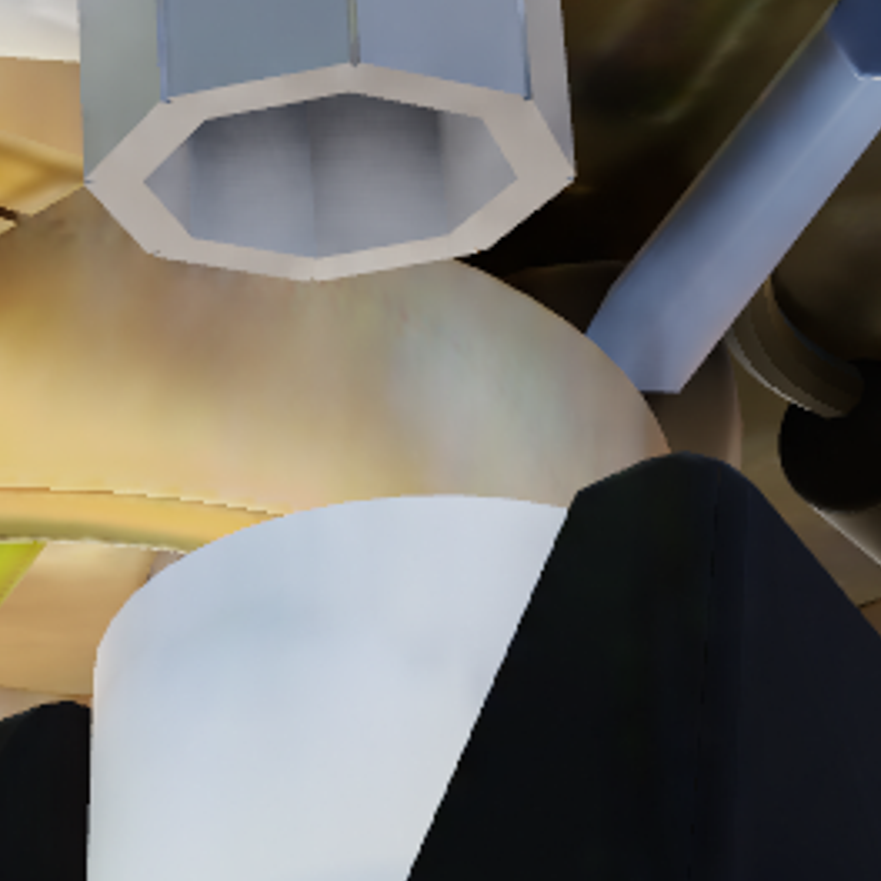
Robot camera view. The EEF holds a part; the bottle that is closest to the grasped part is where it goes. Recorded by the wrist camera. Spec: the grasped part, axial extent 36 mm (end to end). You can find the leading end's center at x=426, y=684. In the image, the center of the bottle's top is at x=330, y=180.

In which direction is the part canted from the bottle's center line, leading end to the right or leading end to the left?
right
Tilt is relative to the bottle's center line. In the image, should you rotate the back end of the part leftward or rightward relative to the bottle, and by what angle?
Rightward, 1.6°
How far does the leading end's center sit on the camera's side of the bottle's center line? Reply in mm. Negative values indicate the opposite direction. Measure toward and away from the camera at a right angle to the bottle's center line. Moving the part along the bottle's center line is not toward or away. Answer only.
-2
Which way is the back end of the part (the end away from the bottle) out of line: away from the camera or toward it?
Toward it
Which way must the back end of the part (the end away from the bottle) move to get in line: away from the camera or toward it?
Away from the camera
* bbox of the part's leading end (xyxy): [96, 496, 758, 842]
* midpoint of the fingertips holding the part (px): x=471, y=734
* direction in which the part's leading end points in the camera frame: [-0.03, -0.84, 0.54]
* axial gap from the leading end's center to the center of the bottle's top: 13 mm
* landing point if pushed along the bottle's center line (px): x=396, y=216
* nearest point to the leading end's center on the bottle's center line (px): x=358, y=660
